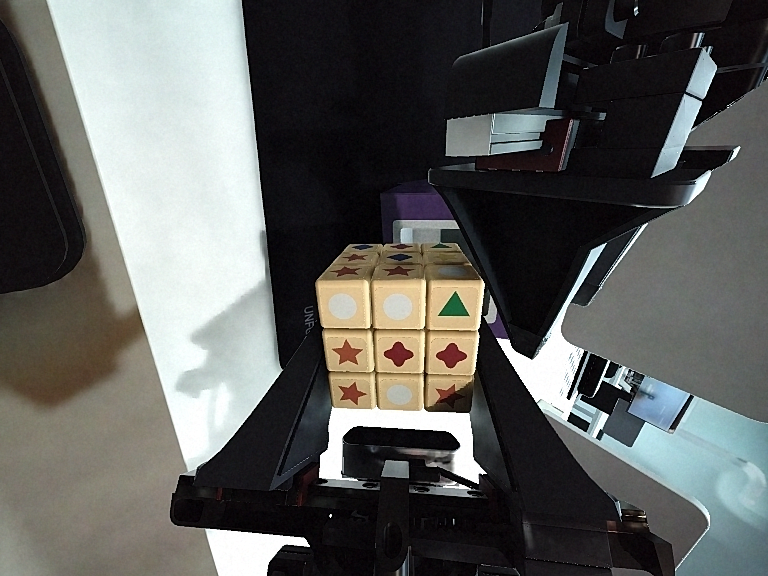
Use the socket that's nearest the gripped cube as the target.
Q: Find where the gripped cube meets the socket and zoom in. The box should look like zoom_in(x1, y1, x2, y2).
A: zoom_in(340, 180, 580, 420)
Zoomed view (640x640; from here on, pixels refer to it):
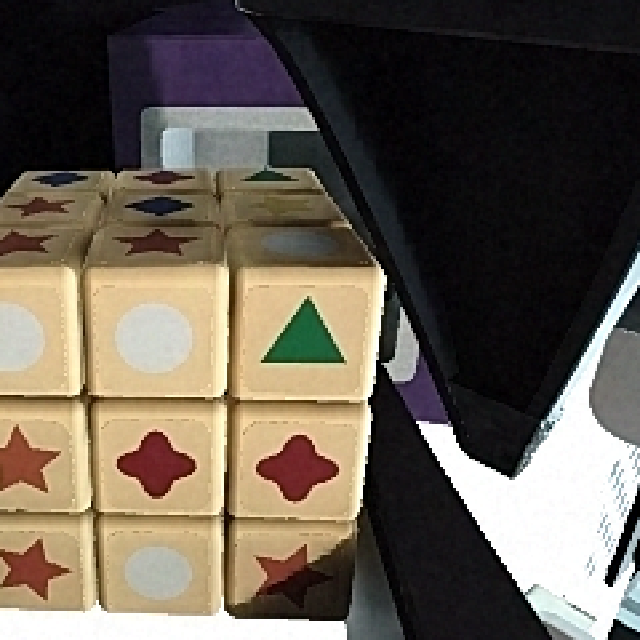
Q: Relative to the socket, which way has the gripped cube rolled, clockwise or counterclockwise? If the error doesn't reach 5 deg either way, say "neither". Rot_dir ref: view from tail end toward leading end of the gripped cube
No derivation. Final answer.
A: neither
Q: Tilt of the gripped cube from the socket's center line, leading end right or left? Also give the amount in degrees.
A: 11 deg left
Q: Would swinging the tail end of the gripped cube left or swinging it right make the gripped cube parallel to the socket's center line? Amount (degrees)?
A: 11 deg left
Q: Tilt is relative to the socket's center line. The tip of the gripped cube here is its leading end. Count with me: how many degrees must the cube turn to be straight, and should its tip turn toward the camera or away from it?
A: 8 degrees, toward the camera.
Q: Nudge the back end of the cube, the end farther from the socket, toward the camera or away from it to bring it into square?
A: Away from it
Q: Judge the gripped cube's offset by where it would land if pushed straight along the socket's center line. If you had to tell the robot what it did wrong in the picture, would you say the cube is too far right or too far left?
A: I'd say it's too far left.
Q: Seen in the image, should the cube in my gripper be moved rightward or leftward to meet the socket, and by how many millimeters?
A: Rightward, 18.9 mm
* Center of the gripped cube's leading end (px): (165, 301)
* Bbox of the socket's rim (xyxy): [160, 127, 423, 365]
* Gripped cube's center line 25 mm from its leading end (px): (162, 356)
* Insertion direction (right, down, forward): [0.31, -0.43, 0.85]
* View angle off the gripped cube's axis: 23 deg
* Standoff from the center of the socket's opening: 37.8 mm
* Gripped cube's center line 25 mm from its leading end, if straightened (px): (131, 362)
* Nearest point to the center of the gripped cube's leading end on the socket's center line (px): (257, 320)
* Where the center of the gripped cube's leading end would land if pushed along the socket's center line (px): (203, 235)
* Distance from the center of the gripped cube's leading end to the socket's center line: 19.4 mm
